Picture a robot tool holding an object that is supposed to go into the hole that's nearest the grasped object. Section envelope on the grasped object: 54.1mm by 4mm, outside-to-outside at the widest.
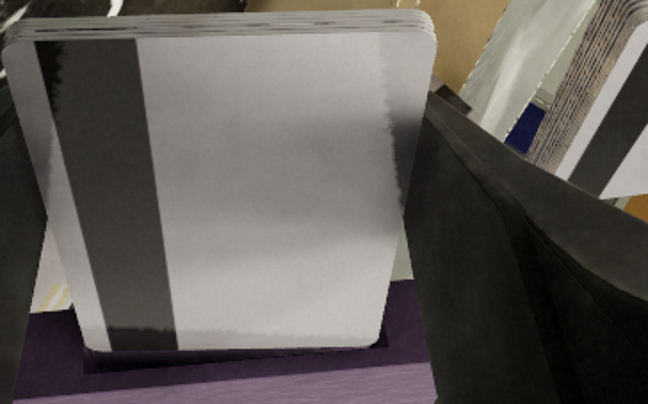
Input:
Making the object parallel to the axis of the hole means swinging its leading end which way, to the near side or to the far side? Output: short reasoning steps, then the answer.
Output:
Leading end at (231, 338)
50 mm back along its center line: (225, 188)
If it were straight, that would be at (226, 227)
The difference has a component of 40.5 px to the far side
At about 6.26 px/mm, that's 40.5 / 6.26 = 6.5 mm
Its back end leans asin(6.5 / 50) = 7° that way, so its leading end points to the near side
Answer: far side
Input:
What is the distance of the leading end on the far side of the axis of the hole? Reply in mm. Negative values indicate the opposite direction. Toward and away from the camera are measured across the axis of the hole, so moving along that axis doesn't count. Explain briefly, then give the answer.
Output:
Leading end at (231, 338), hole at (235, 341)
Gap along the axis ≈ 1.5 mm
Pushed straight in, it lands at (232, 341)
Its miss has a component of 0.4 px to the near side
Scale that way ≈ 5.35 px/mm
Offset = 0.4 / 5.35 = 0.1 mm
Answer: -0.1
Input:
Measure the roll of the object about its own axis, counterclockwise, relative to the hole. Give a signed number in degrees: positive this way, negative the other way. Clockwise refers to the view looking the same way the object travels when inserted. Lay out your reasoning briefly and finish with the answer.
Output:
Across its leading end, its midline runs from (92, 341) to (372, 336)
Matched to the hole, that would run from (91, 351) to (371, 326)
So it's rolled about 4° clockwise
Answer: -4
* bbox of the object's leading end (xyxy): [90, 326, 373, 352]
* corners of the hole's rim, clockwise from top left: (84, 335), (381, 308), (389, 347), (83, 374)
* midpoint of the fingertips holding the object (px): (220, 73)
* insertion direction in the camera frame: [0.03, 0.61, 0.79]
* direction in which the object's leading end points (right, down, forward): [0.03, 0.71, 0.71]
